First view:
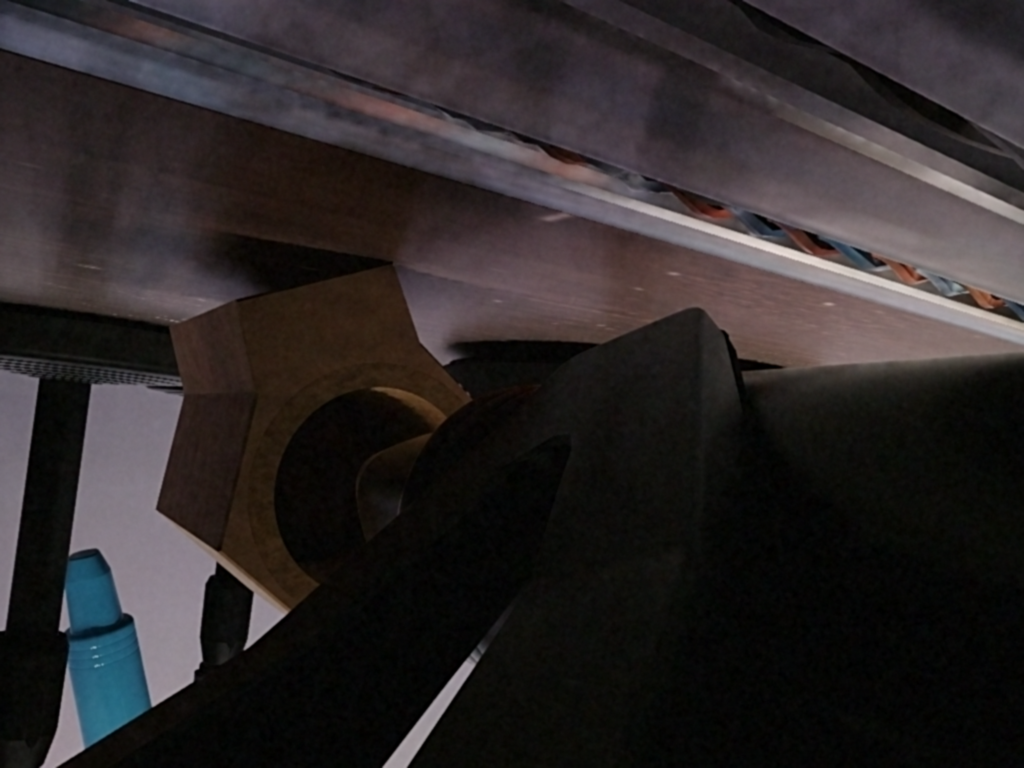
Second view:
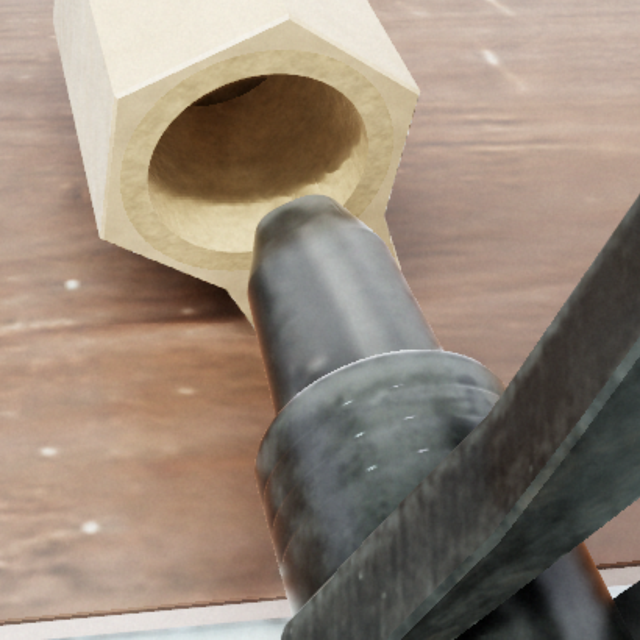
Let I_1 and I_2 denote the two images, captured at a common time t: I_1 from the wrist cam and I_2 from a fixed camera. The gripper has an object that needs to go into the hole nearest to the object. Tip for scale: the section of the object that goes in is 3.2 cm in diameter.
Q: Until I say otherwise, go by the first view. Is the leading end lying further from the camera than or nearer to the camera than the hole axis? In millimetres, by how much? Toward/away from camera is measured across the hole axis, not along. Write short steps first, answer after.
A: The first view: leading end at x=401, y=501, hole at x=379, y=492
The second view: leading end at x=304, y=236, hole at x=259, y=168
Let g be the gap along the axis, d the offset away from the first view's camera, and s the offset downward in the first view
s ≈ 0.5 mm
In the first view it looks 3.5 mm out along the axis: 0.36 g + 0.93 d = 3.5
In the second view it looks 11.3 mm out along the axis: 0.67 g - 0.35 d - 0.66 s = 11.3
Solving: g = 16.1 mm, d = -2.5 mm
=> 2.5 mm nearer
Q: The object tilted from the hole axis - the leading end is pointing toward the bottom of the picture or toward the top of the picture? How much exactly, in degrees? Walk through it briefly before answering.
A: Leading end at x=401, y=501
50 mm back along its center line: x=593, y=541
If it were straight, that would be at x=589, y=548
The difference has a component of 7.9 px toward the top of the picture
At about 10.07 px/mm, that's 7.9 / 10.07 = 0.8 mm
Its tail end leans asin(0.8 / 50) = 1° that way, so its leading end points toward the bottom of the picture
=> 1° down
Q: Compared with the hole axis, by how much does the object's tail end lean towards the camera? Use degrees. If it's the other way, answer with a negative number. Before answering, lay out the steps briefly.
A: Leading end at x=401, y=501
50 mm back along its center line: x=593, y=541
If it were straight, that would be at x=589, y=548
The difference has a component of 1.9 px further from the camera
At about 8.28 px/mm, that's 1.9 / 8.28 = 0.2 mm
Its tail end leans asin(0.2 / 50) = 0° that way
=> 0
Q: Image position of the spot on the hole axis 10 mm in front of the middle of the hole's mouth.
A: x=402, y=498
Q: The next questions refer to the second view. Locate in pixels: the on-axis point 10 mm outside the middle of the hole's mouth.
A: x=276, y=210
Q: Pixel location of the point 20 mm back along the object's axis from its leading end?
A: x=345, y=340
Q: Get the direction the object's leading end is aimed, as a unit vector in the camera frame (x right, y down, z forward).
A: [-0.23, -0.65, 0.73]
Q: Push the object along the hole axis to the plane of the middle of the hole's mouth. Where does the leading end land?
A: x=276, y=165
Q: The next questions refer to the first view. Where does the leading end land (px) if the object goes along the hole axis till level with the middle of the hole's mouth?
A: x=364, y=492
